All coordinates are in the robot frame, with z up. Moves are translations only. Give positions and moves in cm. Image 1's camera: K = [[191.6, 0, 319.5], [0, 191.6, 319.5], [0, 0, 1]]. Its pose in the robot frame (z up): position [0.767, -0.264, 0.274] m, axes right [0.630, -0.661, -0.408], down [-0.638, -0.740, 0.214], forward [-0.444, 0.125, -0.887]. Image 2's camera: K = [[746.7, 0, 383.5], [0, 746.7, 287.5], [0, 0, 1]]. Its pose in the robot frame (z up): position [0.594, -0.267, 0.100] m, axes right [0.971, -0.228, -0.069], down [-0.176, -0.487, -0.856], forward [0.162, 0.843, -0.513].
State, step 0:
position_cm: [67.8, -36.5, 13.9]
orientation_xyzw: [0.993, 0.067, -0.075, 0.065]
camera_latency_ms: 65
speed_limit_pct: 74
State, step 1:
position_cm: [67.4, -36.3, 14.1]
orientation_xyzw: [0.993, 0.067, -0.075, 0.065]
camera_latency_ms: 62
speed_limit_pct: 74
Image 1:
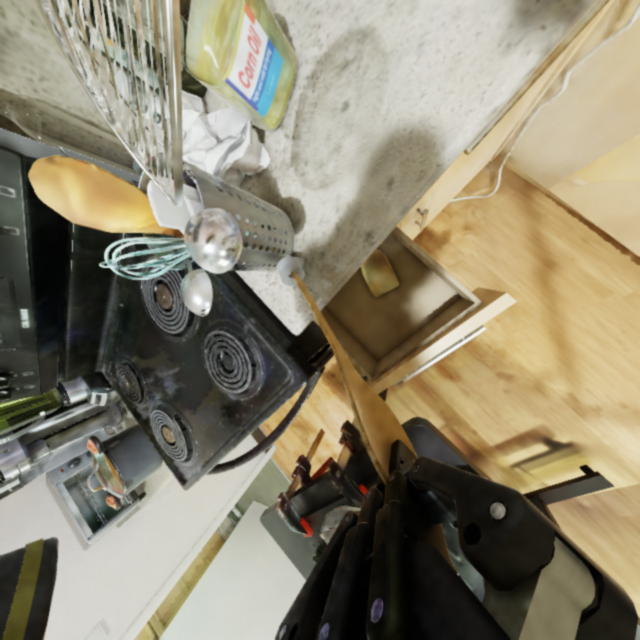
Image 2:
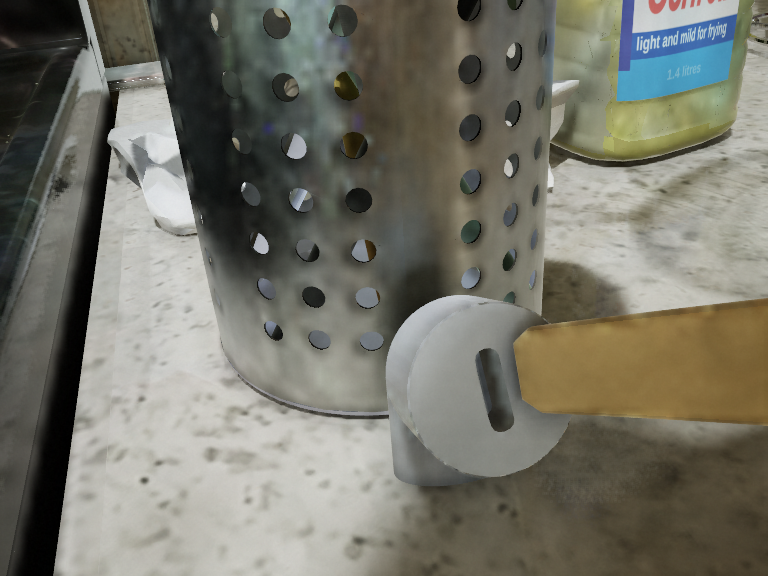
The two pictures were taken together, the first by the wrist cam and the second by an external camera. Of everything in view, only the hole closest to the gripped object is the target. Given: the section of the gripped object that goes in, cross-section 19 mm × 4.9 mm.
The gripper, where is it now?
[67.4, -36.3, 14.1]
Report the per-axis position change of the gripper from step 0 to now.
[-0.4, 0.2, 0.2]
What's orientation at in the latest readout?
[0.993, 0.067, -0.075, 0.065]
